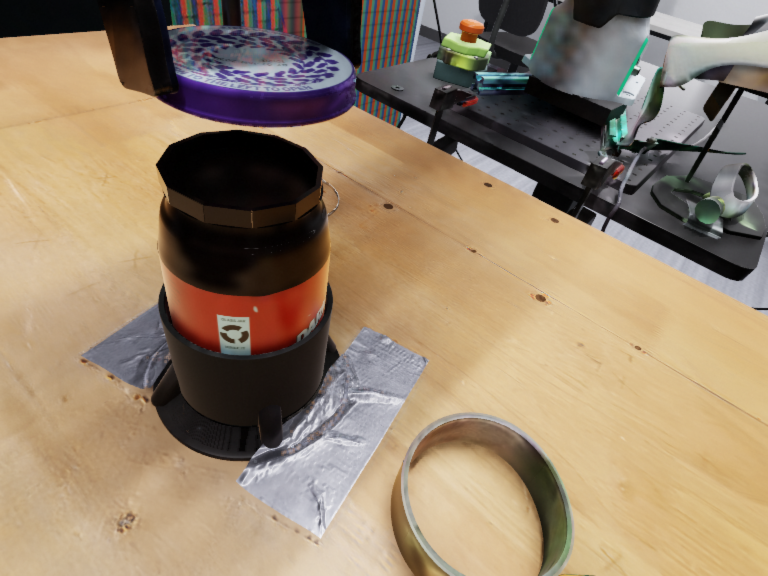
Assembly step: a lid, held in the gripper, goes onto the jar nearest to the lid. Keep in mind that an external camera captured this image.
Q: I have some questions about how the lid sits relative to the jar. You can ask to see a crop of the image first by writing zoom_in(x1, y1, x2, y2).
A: zoom_in(60, 0, 420, 360)
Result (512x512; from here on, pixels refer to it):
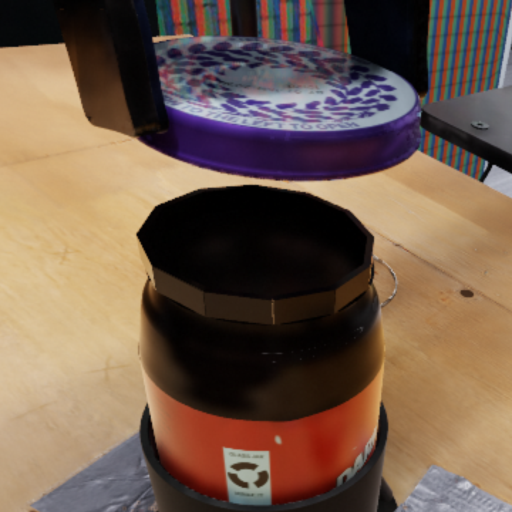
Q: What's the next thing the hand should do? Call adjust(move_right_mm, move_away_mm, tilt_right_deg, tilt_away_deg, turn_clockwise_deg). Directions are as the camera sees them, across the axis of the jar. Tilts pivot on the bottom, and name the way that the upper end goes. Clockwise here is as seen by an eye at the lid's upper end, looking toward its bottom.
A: adjust(-4.6, 2.4, 1, -1, 0)
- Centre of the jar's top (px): (262, 235)
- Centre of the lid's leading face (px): (278, 120)
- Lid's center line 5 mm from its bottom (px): (278, 98)
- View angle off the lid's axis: 71 degrees
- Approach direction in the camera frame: [-0.18, 0.72, 0.67]
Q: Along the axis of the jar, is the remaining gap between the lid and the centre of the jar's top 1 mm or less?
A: No
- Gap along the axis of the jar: 0.0312 m
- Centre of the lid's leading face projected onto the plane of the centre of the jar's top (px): (280, 240)
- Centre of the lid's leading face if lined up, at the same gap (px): (258, 114)
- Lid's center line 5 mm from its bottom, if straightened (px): (278, 98)
